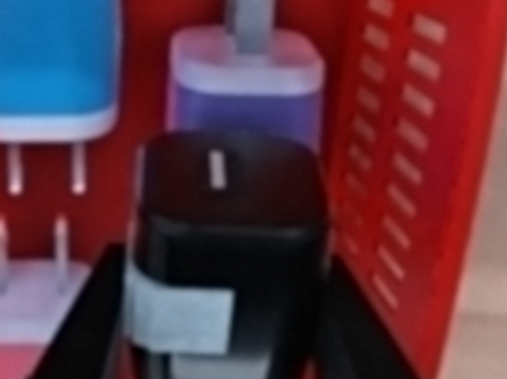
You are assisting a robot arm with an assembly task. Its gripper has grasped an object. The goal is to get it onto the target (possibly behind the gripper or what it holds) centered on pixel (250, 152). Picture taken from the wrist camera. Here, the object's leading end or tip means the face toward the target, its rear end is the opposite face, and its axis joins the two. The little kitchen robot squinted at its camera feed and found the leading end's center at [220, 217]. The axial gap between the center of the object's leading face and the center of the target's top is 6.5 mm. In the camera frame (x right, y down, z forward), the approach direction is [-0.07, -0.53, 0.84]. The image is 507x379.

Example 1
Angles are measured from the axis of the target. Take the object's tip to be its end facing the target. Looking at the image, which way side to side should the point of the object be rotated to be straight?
Left
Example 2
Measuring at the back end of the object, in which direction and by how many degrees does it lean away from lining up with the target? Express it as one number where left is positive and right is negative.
+5°
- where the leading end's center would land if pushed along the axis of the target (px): [216, 201]
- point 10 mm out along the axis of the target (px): [258, 175]
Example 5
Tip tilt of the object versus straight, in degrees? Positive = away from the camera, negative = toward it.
-4°
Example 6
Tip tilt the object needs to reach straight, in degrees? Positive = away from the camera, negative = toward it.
+4°
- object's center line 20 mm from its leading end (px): [224, 283]
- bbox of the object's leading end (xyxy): [150, 123, 298, 301]
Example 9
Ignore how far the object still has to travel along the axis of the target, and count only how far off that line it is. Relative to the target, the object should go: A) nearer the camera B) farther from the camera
A
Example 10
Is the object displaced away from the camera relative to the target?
Yes
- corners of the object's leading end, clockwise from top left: [159, 123], [298, 131], [274, 301], [150, 296]
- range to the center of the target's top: 18.0 cm
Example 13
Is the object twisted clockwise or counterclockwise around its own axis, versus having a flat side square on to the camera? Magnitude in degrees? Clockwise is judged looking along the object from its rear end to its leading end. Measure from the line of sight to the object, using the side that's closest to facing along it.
8 degrees clockwise
